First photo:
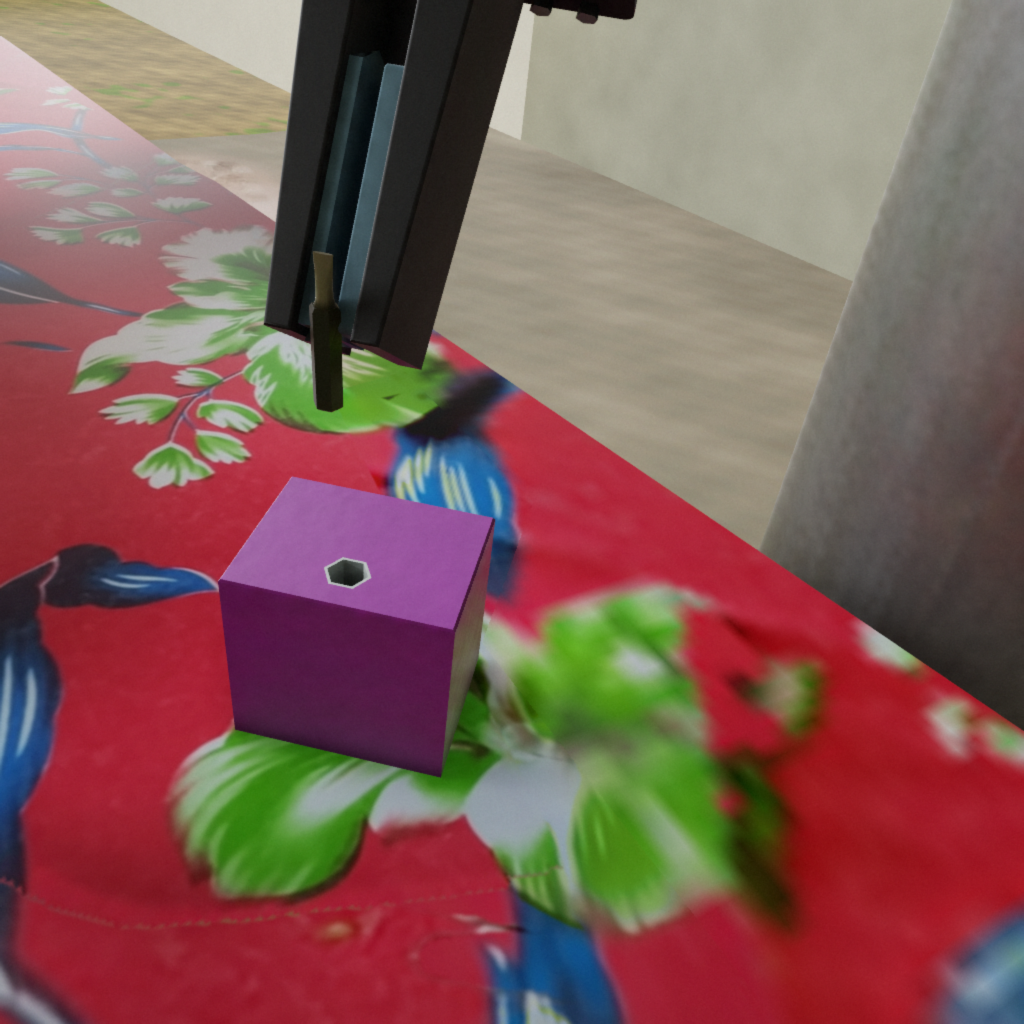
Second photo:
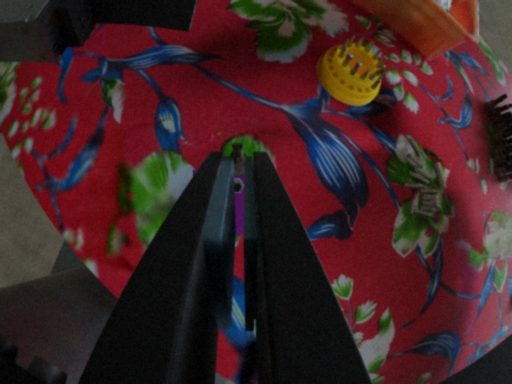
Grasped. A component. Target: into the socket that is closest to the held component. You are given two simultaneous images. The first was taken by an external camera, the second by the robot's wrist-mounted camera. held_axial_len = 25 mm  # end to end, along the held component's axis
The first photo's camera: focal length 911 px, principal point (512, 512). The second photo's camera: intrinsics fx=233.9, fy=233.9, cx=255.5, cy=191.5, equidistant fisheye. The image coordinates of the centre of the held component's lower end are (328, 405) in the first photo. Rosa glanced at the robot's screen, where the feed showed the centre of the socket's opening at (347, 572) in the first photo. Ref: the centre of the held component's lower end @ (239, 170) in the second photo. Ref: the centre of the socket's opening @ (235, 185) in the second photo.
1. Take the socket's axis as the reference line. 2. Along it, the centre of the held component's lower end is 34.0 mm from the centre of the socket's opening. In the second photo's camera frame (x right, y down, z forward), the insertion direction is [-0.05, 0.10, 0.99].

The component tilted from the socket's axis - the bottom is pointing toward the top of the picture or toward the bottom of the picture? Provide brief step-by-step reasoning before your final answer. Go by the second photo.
Bottom at (239, 170)
20 mm back along its center line: (237, 150)
If it were straight, that would be at (238, 155)
The difference has a component of 5.0 px toward the top of the picture
At about 3.61 px/mm, that's 5.0 / 3.61 = 1.4 mm
Its rear end leans asin(1.4 / 20) = 4° that way, so its bottom points toward the bottom of the picture
So: down
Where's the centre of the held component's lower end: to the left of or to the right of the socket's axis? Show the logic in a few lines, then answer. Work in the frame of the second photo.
Bottom at (239, 170), socket at (235, 185)
Gap along the axis ≈ 34.0 mm
Pushed straight in, it lands at (240, 183)
Its miss has a component of 5.4 px right
Scale that way ≈ 2.03 px/mm
Offset = 5.4 / 2.03 = 2.7 mm
So: right
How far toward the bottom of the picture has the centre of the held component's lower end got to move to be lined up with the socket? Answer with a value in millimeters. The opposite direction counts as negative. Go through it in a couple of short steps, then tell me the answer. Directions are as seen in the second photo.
Bottom at (239, 170), socket at (235, 185)
Gap along the axis ≈ 34.0 mm
Pushed straight in, it lands at (240, 183)
Its miss has a component of 2.0 px toward the top of the picture
Scale that way ≈ 2.01 px/mm
Offset = 2.0 / 2.01 = 1.0 mm
So: 1.0
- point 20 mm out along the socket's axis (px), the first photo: (347, 480)
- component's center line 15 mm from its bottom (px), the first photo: (325, 318)
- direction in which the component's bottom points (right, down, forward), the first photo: [-0.10, 0.75, 0.65]
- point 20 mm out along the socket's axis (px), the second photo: (233, 179)
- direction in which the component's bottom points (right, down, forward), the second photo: [-0.04, 0.17, 0.98]
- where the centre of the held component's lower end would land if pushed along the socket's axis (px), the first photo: (331, 572)
